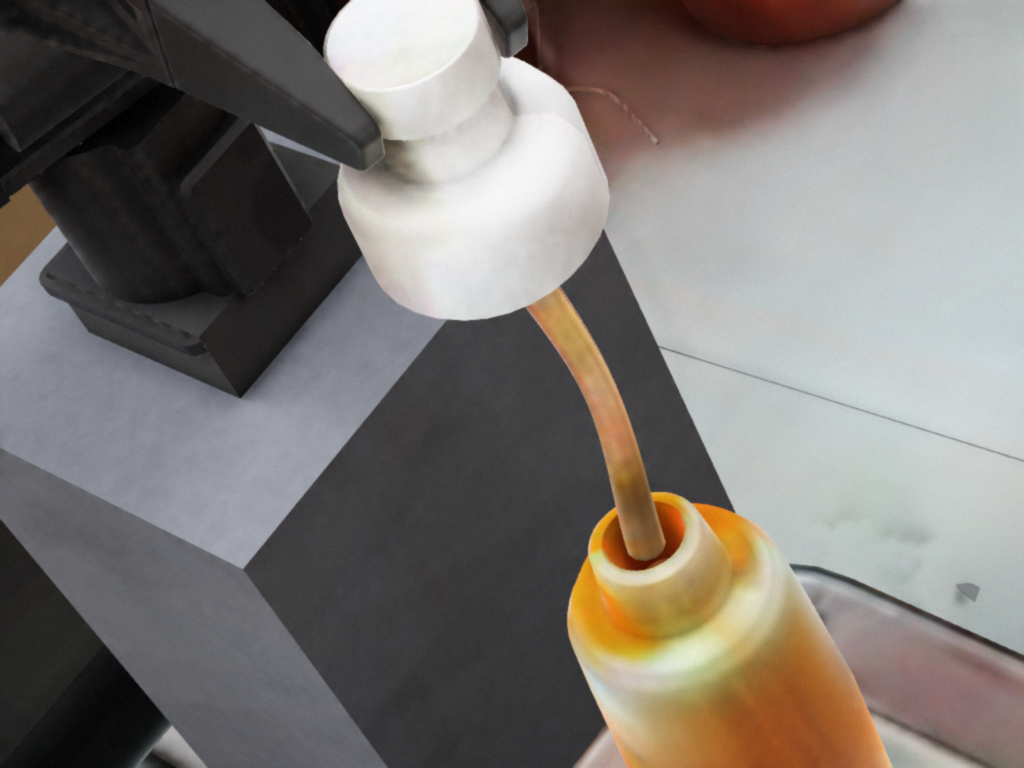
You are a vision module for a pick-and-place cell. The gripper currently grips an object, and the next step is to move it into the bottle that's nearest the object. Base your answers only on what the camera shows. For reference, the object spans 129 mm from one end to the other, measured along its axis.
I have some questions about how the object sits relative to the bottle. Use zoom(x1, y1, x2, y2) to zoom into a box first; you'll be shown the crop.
zoom(540, 440, 770, 670)
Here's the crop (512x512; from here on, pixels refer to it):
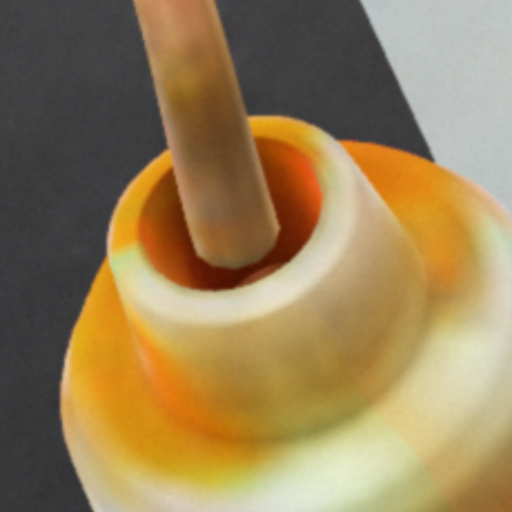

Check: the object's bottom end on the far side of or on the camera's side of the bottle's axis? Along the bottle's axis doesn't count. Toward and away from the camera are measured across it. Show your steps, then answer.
Leading end at (238, 238), bottle at (231, 215)
Gap along the axis ≈ 0.2 mm
Pushed straight in, it lands at (239, 239)
Its miss has a component of 25.5 px towards the camera
Scale that way ≈ 9.86 px/mm
Offset = 25.5 / 9.86 = 2.6 mm
Answer: camera's side

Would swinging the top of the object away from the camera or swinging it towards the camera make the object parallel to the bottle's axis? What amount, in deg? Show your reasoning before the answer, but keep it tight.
Leading end at (238, 238)
30 mm back along its center line: (140, 20)
If it were straight, that would be at (118, 7)
The difference has a component of 21.2 px towards the camera
At about 10.01 px/mm, that's 21.2 / 10.01 = 2.1 mm
Its top leans asin(2.1 / 30) = 4° that way, so its leading end points away from the camera
Answer: 4° away

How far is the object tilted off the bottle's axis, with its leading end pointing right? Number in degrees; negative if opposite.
-2

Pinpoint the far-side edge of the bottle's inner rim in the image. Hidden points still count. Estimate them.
(198, 151)

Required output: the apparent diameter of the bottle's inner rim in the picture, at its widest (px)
187

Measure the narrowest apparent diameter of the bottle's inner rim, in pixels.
141

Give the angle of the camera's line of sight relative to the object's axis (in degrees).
36

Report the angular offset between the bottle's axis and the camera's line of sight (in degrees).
40

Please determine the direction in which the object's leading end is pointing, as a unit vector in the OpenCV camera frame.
[0.28, 0.59, 0.76]
